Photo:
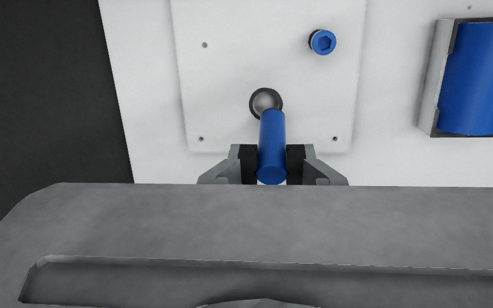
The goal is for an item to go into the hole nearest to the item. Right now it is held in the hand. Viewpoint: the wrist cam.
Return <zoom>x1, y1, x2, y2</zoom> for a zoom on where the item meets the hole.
<zoom>210, 50, 340, 180</zoom>
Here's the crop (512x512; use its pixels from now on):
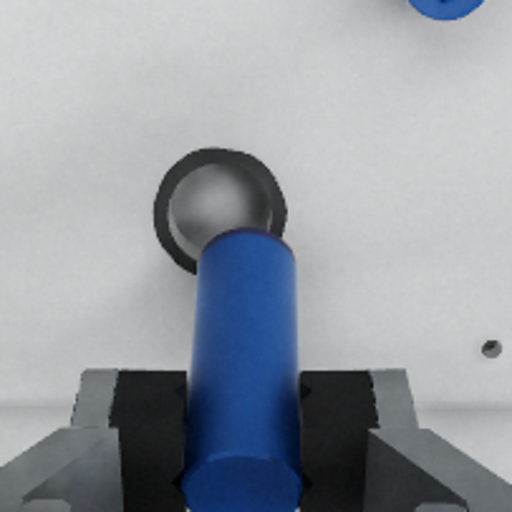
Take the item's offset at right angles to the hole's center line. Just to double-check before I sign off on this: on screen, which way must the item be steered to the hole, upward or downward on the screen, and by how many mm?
Upward, 7.1 mm
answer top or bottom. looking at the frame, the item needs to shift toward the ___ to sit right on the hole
top
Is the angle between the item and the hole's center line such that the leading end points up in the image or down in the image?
up
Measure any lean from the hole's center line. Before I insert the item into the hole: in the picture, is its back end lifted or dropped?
Dropped
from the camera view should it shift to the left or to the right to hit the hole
to the left
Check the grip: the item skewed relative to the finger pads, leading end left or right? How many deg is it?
0°
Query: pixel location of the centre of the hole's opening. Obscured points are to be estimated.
(219, 215)
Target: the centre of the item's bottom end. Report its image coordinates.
(246, 266)
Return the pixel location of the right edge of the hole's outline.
(272, 216)
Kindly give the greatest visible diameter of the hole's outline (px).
105
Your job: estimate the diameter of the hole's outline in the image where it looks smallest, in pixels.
101
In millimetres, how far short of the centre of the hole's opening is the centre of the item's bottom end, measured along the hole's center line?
Unclear from nearly end-on: probably 1 to 22 mm. A look from the side would settle it.
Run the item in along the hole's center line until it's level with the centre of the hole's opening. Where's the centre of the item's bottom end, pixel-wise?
(247, 258)
